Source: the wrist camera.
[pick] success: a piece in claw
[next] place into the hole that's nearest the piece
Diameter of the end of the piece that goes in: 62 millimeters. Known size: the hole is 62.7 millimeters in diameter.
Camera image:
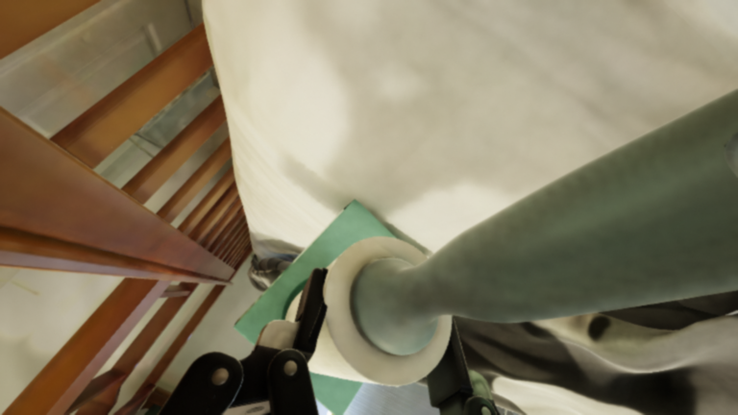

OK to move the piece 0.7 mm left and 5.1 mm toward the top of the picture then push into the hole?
Not yet. Tilt the piece's back end 3° left and 11° toward the bottom of the picture, pivoting on its leading end. Then make that move, and slide it straight in.
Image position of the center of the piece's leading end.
(328, 324)
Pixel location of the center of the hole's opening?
(325, 316)
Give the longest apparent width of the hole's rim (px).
90
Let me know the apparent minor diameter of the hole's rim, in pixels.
80
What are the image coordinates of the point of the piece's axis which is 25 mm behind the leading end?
(339, 320)
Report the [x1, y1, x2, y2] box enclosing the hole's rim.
[281, 274, 363, 362]
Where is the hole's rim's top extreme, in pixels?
(326, 273)
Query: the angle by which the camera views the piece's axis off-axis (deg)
17
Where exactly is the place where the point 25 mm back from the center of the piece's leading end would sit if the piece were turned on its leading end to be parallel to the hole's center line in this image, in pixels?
(337, 329)
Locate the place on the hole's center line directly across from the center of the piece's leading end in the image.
(327, 317)
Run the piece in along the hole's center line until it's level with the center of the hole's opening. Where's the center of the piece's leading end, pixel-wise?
(325, 323)
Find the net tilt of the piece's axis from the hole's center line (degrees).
12
